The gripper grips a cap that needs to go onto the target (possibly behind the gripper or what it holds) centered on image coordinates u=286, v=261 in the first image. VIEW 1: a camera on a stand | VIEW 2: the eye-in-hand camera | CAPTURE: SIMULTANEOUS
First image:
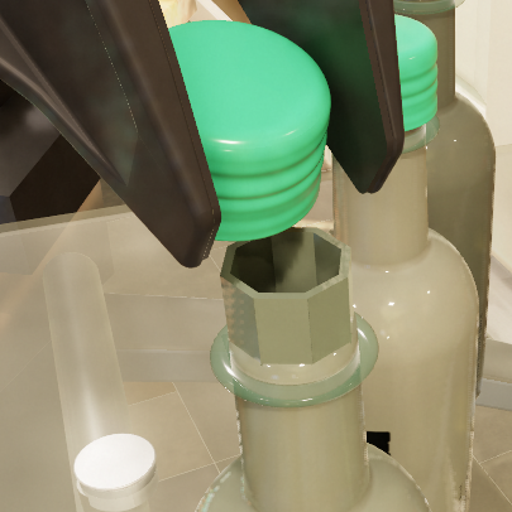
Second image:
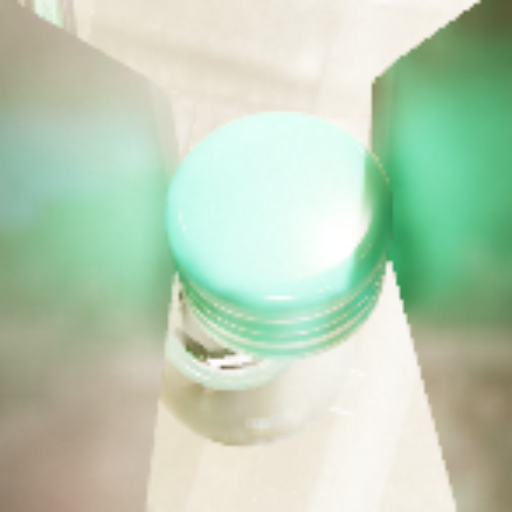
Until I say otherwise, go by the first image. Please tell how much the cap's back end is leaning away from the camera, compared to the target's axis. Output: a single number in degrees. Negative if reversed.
-14
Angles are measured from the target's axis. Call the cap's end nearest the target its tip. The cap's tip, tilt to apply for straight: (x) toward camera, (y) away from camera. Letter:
x
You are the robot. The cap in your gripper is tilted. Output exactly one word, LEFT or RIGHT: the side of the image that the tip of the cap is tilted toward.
LEFT
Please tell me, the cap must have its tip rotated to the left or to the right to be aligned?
To the right.
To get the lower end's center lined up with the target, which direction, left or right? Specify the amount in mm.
right, 7.2 mm
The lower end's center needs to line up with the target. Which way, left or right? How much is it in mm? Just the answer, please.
right, 7.2 mm
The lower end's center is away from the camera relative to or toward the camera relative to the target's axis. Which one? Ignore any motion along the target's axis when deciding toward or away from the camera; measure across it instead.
toward
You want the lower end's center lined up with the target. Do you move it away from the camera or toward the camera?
away
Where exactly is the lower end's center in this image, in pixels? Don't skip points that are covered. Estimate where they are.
(225, 173)
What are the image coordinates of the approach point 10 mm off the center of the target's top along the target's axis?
(281, 204)
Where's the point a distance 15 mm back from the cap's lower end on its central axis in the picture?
(230, 85)
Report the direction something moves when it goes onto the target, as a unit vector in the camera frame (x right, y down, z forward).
[-0.04, 0.76, 0.65]
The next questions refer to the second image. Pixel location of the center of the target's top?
(225, 293)
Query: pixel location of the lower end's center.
(281, 266)
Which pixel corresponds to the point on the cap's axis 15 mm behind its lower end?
(278, 204)
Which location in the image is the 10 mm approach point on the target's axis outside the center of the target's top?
(219, 282)
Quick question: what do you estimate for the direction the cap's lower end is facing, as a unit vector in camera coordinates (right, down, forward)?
[0.06, 0.44, 0.90]
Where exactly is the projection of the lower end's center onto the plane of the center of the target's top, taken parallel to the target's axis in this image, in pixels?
(282, 288)
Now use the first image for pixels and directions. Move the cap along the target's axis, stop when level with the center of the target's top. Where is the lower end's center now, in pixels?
(239, 282)
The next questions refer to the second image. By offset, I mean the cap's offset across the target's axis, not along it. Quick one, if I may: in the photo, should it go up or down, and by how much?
Down, 0.6 mm
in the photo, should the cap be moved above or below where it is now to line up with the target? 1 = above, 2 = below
2
